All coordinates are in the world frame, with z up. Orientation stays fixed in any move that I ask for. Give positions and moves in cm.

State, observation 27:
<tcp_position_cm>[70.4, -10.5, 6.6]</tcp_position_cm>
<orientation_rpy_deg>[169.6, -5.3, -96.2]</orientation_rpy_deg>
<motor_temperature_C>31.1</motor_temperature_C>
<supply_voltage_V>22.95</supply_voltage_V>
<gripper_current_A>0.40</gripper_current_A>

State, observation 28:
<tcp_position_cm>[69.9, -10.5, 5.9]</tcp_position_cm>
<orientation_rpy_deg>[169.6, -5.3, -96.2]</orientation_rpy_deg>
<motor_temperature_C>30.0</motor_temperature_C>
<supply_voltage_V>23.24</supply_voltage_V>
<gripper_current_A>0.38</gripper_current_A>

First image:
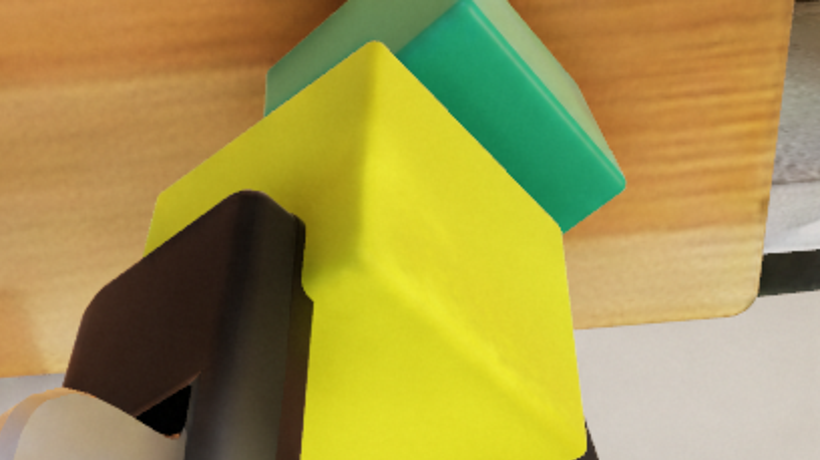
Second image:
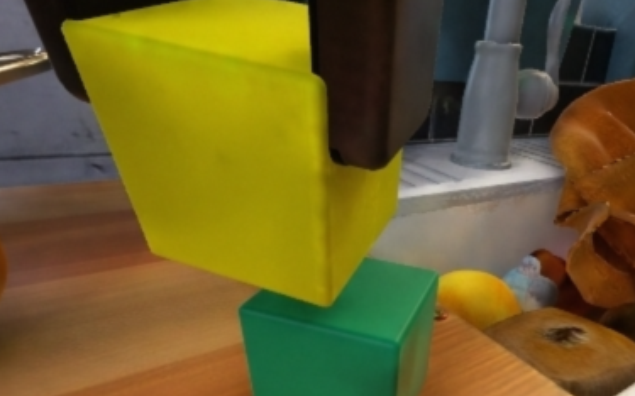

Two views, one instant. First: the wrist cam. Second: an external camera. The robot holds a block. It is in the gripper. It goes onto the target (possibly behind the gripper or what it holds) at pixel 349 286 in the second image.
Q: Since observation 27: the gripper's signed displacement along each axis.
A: [-0.5, 0.0, -0.7]

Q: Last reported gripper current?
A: 0.38 A

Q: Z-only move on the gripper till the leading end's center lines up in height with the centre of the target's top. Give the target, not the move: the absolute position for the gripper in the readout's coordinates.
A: [69.9, -10.5, 4.8]
